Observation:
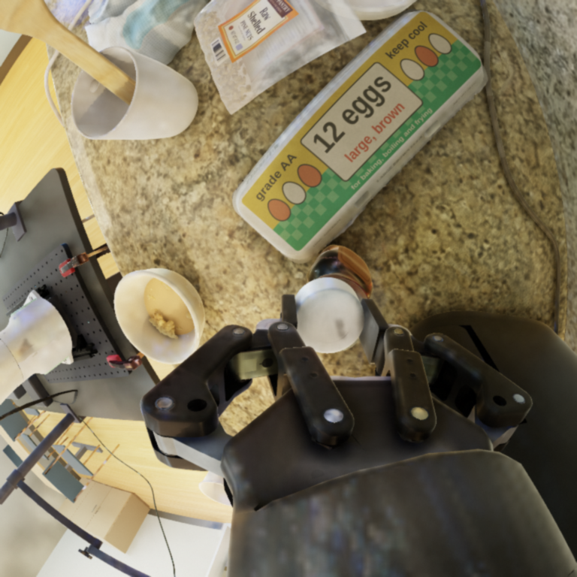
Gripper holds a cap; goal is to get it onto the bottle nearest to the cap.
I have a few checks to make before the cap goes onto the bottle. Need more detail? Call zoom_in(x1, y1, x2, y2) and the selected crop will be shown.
zoom_in(240, 180, 450, 390)
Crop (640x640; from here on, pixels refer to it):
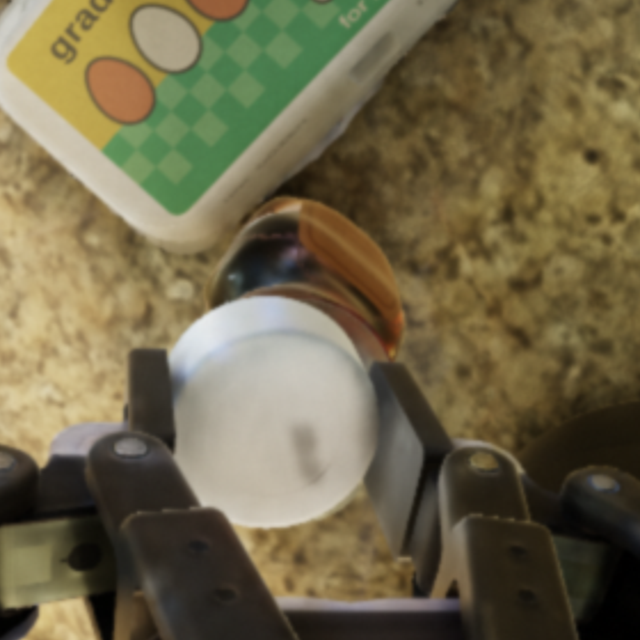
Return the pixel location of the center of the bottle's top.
[290, 459]
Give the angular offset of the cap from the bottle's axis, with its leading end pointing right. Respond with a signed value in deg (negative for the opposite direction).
-10
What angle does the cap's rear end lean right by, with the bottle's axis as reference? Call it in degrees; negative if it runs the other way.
10
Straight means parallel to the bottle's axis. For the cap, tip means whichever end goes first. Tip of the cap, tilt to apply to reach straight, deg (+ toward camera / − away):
7°
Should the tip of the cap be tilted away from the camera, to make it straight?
No
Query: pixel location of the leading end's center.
[262, 396]
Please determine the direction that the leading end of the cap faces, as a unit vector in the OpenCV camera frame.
[0.00, -0.29, 0.96]
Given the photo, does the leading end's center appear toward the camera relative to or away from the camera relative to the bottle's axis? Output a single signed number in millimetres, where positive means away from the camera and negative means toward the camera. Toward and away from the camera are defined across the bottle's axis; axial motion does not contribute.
-23.0
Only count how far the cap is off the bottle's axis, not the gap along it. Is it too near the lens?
Yes
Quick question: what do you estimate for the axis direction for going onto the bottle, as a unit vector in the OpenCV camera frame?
[0.19, -0.39, 0.90]
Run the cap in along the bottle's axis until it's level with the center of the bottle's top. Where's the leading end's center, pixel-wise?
[268, 362]
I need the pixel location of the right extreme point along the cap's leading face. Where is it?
[362, 402]
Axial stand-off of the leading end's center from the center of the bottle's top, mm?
15.7 mm
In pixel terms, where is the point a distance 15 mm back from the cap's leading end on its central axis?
[272, 426]
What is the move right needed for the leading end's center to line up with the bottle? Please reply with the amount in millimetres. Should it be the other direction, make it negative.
7.6
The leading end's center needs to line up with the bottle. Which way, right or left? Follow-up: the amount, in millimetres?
Right, 7.6 mm
